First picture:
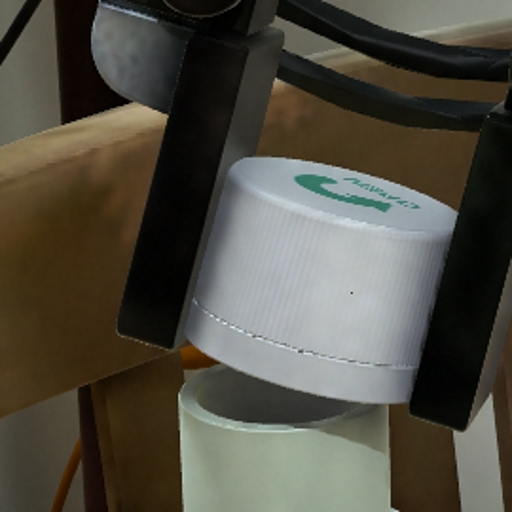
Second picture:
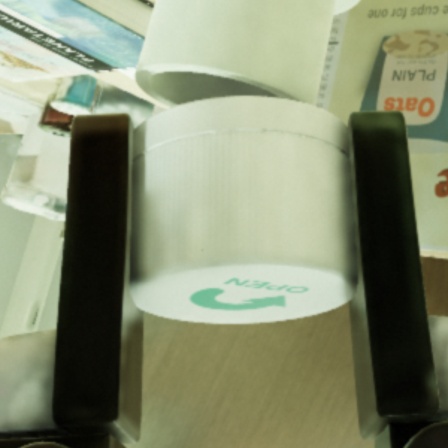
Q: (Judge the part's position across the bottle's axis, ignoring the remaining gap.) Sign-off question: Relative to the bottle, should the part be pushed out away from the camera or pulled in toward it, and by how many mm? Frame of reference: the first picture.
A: Out away from the camera, 3.0 mm
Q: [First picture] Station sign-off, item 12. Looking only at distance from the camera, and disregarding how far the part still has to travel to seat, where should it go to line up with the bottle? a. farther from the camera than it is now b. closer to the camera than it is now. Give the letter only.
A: a
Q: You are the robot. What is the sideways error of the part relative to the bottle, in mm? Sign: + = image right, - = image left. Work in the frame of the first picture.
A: +2.9 mm
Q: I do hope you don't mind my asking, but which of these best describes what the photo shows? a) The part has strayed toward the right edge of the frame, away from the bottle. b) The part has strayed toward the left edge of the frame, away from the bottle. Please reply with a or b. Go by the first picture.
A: a
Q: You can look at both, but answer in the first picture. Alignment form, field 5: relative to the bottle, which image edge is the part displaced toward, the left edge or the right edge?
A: Right edge
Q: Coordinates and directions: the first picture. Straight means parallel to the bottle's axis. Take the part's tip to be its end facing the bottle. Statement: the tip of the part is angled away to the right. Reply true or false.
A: false
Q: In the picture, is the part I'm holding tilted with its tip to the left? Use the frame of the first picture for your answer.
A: Yes
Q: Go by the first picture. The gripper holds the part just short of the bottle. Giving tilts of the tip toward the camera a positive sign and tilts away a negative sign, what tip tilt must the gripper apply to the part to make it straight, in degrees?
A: -6°
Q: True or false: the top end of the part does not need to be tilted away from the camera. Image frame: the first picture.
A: True
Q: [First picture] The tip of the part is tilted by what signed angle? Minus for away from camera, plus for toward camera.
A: +6°
